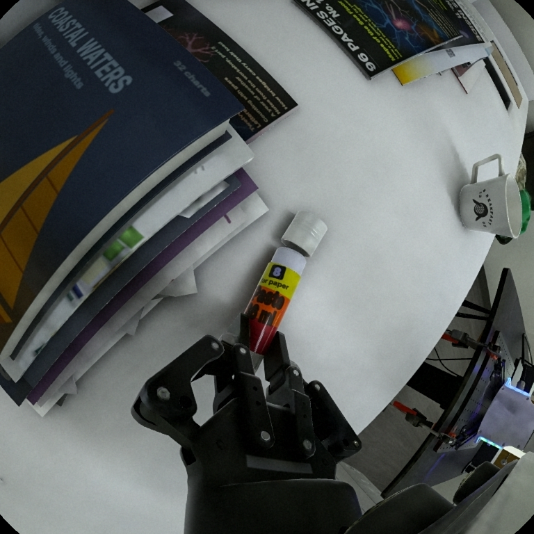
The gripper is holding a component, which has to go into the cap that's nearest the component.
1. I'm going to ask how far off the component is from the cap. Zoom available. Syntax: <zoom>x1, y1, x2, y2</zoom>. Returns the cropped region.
<zoom>210, 220, 370, 380</zoom>
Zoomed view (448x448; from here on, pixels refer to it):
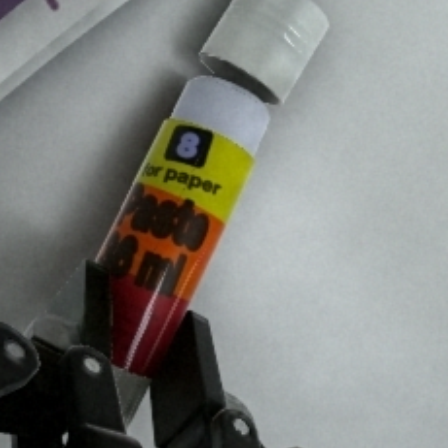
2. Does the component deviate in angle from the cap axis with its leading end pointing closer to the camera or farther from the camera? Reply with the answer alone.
Farther
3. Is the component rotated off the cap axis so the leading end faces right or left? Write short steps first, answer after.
Leading end at (231, 95)
50 mm back along its center line: (158, 248)
If it were straight, that would be at (141, 239)
The difference has a component of 19.4 px right
At about 3.48 px/mm, that's 19.4 / 3.48 = 5.6 mm
Its back end leans asin(5.6 / 50) = 6° that way, so its leading end points left
Answer: Left
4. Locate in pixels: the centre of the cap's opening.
(239, 80)
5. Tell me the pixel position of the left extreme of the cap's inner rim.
(201, 56)
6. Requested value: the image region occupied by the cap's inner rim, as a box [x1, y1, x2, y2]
[201, 54, 278, 104]
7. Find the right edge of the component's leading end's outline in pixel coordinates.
(268, 113)
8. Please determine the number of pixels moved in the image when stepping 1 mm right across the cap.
3.4
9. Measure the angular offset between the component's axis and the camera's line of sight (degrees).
72
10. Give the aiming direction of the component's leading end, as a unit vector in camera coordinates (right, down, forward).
[0.43, -0.88, 0.22]
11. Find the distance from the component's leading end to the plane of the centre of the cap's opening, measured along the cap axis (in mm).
5.3
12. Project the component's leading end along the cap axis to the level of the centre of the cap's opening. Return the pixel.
(240, 80)
